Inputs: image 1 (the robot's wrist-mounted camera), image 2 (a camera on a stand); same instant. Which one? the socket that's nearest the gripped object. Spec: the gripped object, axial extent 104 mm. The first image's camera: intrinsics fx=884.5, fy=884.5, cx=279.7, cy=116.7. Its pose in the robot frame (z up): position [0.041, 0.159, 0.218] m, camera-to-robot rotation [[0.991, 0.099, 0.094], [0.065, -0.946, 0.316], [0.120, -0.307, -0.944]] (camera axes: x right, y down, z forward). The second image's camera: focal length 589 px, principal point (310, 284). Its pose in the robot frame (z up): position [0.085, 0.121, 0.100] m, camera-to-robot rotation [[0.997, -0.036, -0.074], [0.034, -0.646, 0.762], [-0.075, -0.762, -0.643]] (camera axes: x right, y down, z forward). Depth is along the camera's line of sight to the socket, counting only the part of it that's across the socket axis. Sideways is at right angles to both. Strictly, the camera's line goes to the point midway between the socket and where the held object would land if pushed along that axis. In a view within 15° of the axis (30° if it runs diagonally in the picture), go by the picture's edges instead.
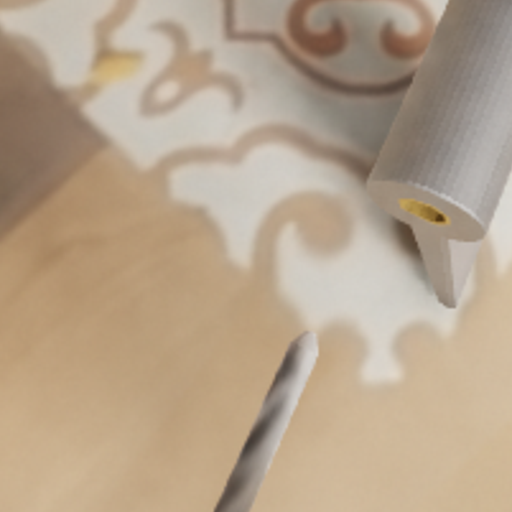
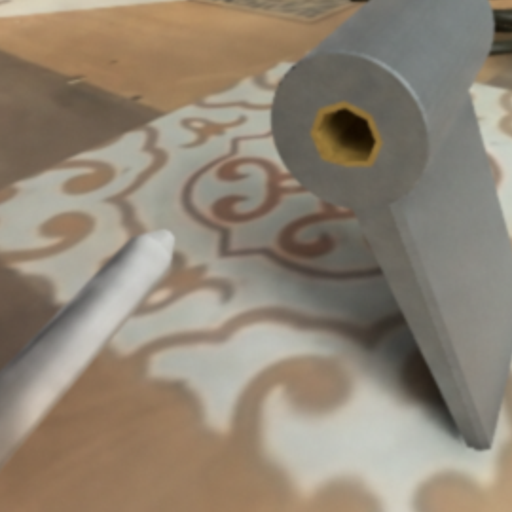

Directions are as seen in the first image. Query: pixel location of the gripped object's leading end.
(311, 332)
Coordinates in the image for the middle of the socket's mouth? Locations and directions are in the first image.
(424, 212)
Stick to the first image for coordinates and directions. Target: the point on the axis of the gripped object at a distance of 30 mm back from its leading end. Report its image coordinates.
(235, 504)
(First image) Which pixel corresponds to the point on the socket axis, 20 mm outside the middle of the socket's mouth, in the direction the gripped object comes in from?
(382, 312)
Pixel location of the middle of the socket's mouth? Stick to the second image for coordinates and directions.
(345, 138)
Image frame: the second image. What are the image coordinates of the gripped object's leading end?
(167, 236)
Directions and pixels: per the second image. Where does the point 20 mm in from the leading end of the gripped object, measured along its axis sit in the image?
(42, 372)
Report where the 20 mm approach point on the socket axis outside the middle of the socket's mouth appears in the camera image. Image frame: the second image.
(283, 215)
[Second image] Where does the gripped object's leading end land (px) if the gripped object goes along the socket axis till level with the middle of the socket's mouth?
(280, 124)
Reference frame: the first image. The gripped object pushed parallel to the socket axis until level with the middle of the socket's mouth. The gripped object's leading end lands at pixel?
(376, 186)
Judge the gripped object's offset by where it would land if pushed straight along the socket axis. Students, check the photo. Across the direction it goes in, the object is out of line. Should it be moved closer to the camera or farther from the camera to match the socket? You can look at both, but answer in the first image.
Farther
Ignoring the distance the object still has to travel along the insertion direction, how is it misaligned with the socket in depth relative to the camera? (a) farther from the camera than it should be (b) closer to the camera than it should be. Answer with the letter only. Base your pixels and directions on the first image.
b
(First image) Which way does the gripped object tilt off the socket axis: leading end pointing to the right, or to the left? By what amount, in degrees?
0°
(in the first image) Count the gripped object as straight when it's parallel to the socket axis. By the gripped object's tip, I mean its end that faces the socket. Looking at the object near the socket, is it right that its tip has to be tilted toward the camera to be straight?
No
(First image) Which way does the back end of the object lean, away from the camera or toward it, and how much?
Away from the camera, 3 degrees.
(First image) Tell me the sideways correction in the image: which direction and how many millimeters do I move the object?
Right, 9.8 mm
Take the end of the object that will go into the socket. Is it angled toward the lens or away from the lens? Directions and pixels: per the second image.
Toward the lens
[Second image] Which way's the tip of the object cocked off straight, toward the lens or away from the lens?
Toward
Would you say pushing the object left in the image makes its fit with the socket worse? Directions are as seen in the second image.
Yes
